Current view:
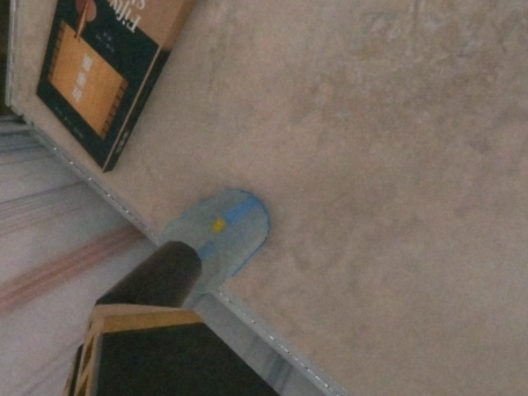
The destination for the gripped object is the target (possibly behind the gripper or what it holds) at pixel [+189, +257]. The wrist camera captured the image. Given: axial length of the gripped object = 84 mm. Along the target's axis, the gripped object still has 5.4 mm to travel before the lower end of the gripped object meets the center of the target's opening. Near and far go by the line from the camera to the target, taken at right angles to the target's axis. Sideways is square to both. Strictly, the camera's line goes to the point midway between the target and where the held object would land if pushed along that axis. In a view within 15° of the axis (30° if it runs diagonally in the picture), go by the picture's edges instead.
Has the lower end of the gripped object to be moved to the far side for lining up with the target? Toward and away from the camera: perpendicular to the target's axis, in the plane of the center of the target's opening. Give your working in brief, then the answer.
Leading end at (177,264), target at (189,257)
Gap along the axis ≈ 5.4 mm
Pushed straight in, it lands at (182,261)
Its miss has a component of 7.7 px to the far side
Scale that way ≈ 1.13 px/mm
Offset = 7.7 / 1.13 = 6.8 mm
So: No
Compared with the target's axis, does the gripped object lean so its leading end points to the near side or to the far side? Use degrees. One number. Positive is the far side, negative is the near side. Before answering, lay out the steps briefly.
If it were straight, the gripped object would be seen about 45° from end-on
It's seen about 32° from end-on
Its rear end leans 45 - 32 = 13° to the near side, so its leading end points to the far side
So: 13
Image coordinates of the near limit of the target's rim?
(212,239)
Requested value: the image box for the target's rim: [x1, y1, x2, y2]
[161, 223, 221, 290]
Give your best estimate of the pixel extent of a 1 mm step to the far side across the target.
1.2
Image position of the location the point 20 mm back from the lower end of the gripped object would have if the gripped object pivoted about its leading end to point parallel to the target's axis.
(158,279)
